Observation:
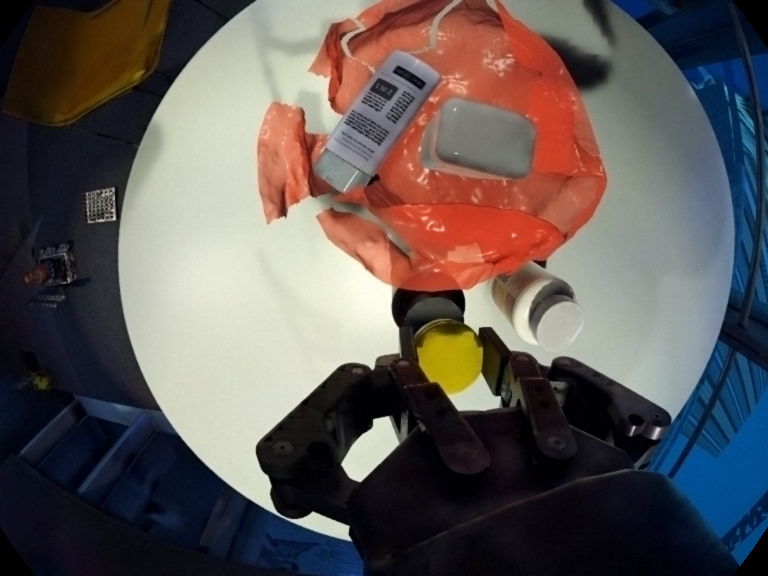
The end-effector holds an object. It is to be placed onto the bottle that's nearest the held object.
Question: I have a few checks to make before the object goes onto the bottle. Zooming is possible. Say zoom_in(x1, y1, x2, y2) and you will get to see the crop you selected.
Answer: zoom_in(370, 270, 510, 410)
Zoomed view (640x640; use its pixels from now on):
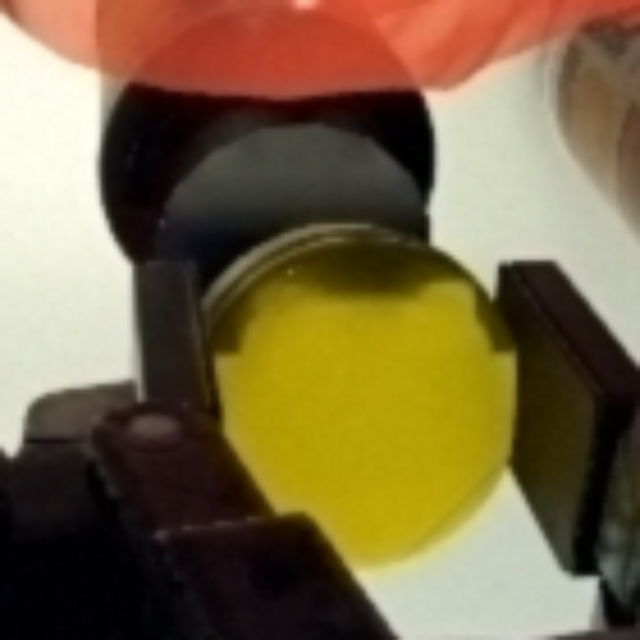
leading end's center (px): (336, 383)
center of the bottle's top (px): (294, 257)
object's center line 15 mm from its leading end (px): (361, 411)
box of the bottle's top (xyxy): [153, 124, 432, 378]
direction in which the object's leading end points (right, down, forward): [0.00, 0.00, 1.00]
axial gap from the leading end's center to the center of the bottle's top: 12.7 mm
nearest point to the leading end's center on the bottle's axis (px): (308, 304)
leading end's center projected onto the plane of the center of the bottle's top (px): (321, 333)
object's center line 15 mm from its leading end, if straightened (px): (356, 451)
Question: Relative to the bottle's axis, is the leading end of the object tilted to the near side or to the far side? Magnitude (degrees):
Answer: far side, 18 degrees
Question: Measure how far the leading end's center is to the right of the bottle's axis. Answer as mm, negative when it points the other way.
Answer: +0.5
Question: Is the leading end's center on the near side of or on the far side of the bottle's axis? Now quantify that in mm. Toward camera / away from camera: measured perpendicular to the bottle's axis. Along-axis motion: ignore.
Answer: far side, 11.9 mm
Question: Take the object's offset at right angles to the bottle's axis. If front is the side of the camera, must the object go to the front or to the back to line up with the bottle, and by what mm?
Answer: To the front, 11.9 mm.
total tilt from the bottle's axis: 19 degrees
